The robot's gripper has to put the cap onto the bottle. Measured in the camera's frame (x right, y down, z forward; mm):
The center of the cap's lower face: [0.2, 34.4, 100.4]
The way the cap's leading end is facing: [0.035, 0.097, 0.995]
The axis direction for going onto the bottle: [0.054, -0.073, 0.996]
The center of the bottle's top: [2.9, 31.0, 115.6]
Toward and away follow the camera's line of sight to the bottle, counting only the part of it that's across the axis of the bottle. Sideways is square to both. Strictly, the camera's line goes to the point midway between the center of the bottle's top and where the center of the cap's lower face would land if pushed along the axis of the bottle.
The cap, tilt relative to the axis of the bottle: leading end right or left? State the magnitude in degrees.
Left, 0.1 deg
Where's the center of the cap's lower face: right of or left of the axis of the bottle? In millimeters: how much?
Left, 1.6 mm
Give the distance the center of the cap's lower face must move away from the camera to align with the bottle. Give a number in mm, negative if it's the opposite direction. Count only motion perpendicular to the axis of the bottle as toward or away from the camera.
-2.5
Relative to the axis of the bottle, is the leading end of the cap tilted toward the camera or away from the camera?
Away
